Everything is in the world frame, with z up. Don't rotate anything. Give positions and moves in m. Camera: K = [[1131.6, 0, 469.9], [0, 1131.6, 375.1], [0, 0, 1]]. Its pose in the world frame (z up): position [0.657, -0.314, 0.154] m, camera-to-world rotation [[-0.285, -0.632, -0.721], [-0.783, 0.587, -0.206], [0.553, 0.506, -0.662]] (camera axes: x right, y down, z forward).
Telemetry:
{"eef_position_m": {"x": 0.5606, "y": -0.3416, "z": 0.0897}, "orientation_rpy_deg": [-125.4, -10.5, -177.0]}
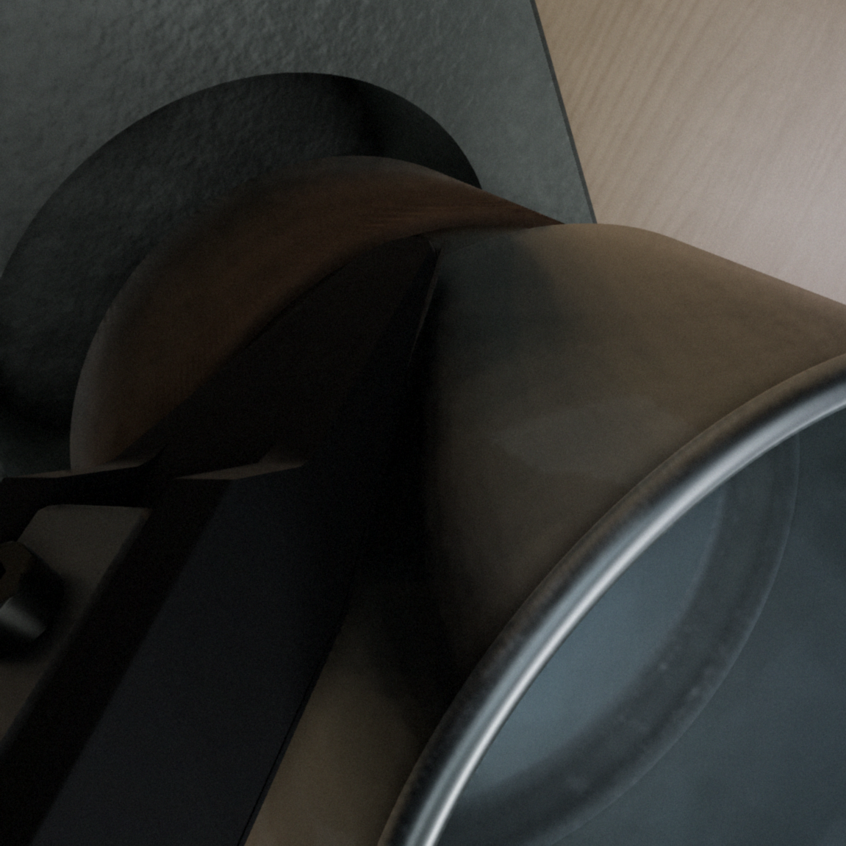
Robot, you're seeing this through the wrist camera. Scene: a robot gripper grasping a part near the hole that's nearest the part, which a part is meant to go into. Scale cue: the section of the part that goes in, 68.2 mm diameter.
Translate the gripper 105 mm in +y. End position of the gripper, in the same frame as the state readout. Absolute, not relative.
{"x": 0.5606, "y": -0.2366, "z": 0.0897}
